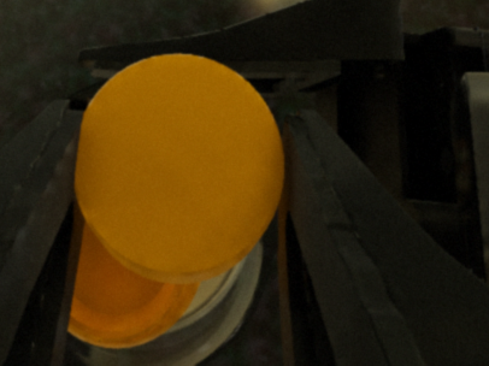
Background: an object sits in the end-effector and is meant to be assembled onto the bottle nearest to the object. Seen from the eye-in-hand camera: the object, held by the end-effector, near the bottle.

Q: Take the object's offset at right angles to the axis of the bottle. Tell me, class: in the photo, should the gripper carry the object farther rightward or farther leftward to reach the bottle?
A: It should carry it farther leftward.

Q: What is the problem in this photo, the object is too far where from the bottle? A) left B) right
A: B

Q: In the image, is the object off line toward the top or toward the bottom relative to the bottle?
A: Toward the top

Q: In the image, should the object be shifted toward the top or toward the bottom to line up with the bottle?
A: Toward the bottom

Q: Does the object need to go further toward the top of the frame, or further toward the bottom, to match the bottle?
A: Further toward the bottom

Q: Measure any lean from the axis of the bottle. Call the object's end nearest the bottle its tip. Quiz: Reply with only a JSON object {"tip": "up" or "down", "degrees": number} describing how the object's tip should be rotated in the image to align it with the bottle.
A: {"tip": "up", "degrees": 10}

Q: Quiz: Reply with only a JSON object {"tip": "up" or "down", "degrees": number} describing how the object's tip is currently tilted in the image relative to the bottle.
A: {"tip": "down", "degrees": 10}

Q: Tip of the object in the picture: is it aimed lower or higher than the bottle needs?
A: lower
